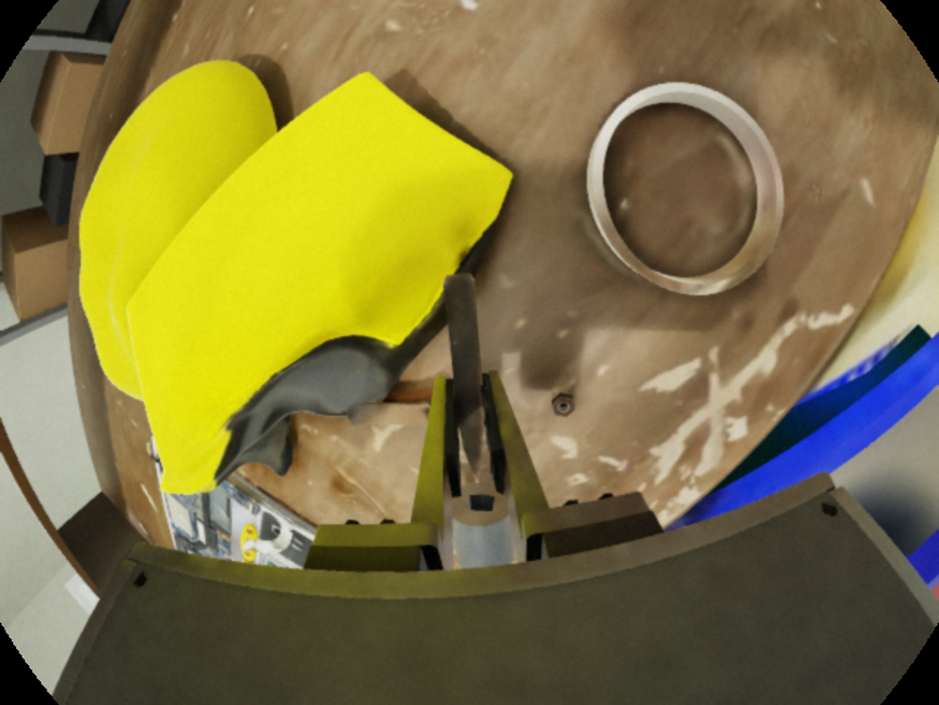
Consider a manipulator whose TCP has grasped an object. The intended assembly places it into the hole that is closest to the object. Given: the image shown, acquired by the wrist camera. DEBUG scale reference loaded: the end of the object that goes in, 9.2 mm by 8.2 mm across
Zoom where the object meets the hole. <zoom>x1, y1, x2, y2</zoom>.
<zoom>390, 410, 540, 560</zoom>
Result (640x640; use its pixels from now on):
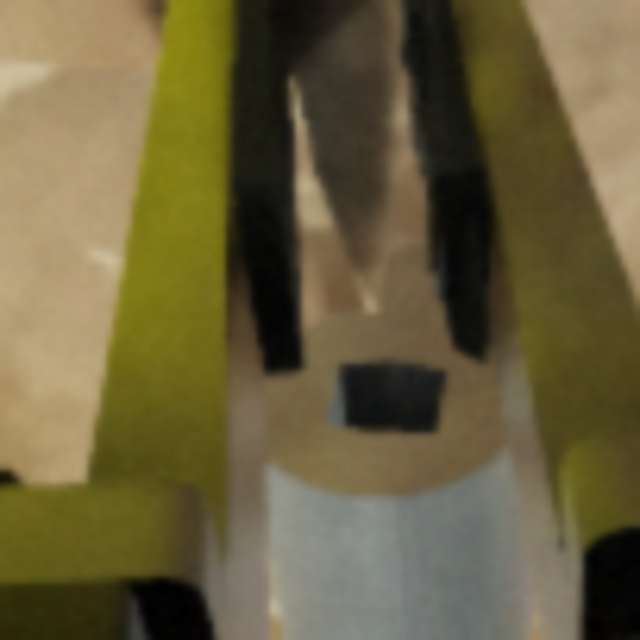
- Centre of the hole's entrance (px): [386, 395]
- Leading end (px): [370, 282]
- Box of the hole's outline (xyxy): [323, 360, 446, 432]
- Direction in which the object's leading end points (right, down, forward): [0.07, 0.80, 0.60]
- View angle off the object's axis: 34 degrees
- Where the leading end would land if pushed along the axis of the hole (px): [382, 405]
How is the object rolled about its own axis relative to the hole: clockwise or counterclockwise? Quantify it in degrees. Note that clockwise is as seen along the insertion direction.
Can't tell exactly from this view: probably between 11 degrees clockwise and 19 degrees counterclockwise. I'd look again from closer, or from another side.
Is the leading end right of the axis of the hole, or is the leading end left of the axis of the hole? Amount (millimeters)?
Left, 0.7 mm
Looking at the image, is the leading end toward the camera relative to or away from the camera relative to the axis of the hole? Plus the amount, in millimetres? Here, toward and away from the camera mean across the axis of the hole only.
Toward, 1.8 mm
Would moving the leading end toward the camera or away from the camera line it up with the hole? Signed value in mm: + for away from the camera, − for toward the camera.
1.8
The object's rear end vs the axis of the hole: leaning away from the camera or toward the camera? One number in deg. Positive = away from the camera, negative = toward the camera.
-16
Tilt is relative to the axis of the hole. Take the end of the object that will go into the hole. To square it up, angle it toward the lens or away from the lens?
Toward the lens
